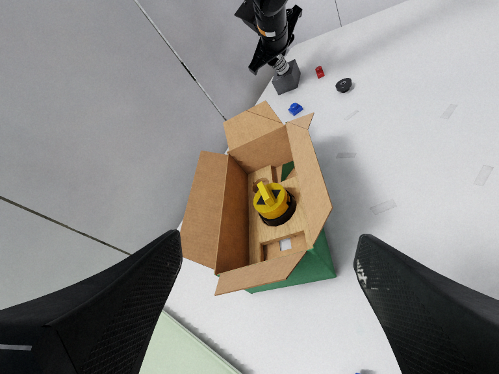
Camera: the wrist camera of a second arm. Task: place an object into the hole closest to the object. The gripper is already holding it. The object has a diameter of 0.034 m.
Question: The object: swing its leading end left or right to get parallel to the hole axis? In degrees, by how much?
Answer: left, 9.4°

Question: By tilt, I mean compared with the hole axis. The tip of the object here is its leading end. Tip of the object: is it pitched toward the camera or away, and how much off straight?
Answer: Away, 7.6°

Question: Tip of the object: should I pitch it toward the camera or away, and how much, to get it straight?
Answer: Toward, 7.6°

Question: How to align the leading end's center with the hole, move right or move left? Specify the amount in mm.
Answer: Hard to tell from this view: somewhere between 12.0 mm left and 1.0 mm left. I'd look again from closer, or from another side.

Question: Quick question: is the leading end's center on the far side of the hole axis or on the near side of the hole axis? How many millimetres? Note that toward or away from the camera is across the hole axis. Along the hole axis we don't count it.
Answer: Hard to tell from this view: probably between 24.0 mm to the near side and 5.0 mm to the far side. I'd look again from closer, or from another side.
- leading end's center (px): (283, 69)
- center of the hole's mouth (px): (283, 71)
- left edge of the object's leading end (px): (278, 74)
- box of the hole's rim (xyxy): [277, 66, 289, 76]
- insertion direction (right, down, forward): [0.51, 0.57, 0.64]
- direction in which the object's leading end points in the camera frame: [0.64, 0.40, 0.66]

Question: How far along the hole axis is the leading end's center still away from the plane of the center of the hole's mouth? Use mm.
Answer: Unclear at this size: probably 0 to 22 mm. A closer look would help.
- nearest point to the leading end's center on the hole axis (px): (282, 69)
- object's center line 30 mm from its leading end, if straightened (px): (279, 59)
